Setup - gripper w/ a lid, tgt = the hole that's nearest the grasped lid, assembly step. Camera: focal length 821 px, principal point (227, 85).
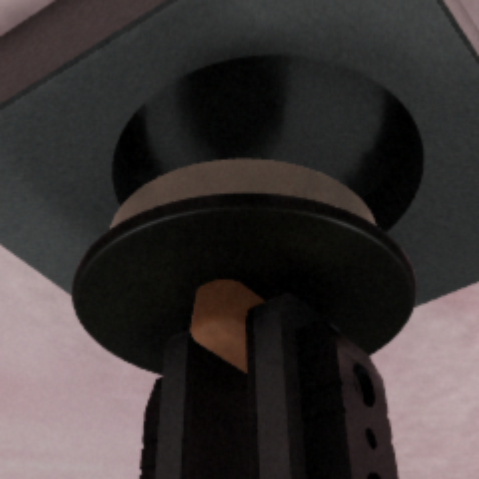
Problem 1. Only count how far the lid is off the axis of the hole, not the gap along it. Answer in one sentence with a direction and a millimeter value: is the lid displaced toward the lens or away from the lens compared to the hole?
It is displaced 1 mm away from the lens.
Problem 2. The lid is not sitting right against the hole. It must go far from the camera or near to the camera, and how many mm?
Near to the camera, by 1 mm.
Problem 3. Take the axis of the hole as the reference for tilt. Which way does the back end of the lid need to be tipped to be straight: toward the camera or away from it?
The back end needs to be tipped toward the camera.
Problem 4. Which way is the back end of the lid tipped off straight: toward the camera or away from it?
The back end is tipped away from the camera.
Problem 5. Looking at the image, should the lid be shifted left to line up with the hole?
No
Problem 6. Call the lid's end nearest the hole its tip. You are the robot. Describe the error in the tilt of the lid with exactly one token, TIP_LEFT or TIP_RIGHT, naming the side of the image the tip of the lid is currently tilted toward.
TIP_RIGHT
